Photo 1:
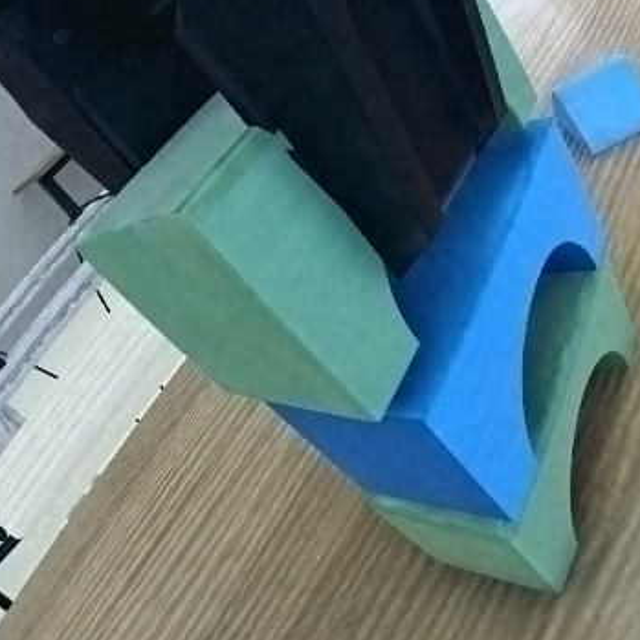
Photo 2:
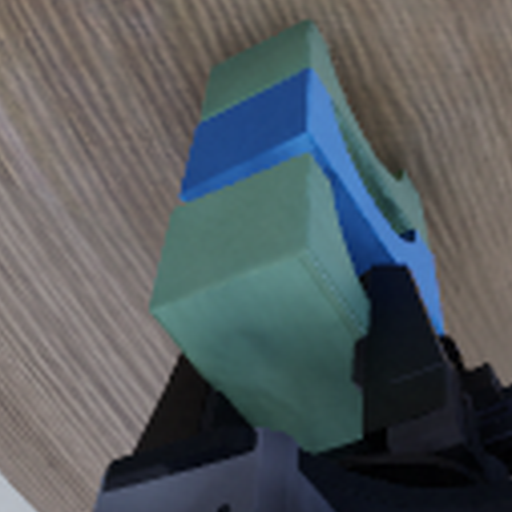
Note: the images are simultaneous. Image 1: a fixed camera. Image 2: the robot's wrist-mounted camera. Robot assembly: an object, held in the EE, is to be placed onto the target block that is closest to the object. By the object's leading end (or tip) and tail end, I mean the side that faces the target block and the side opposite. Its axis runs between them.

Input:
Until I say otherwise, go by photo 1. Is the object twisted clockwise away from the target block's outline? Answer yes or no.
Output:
Yes
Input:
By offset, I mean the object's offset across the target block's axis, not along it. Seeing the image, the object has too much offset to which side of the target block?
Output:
The left
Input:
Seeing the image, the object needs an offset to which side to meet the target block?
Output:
The right
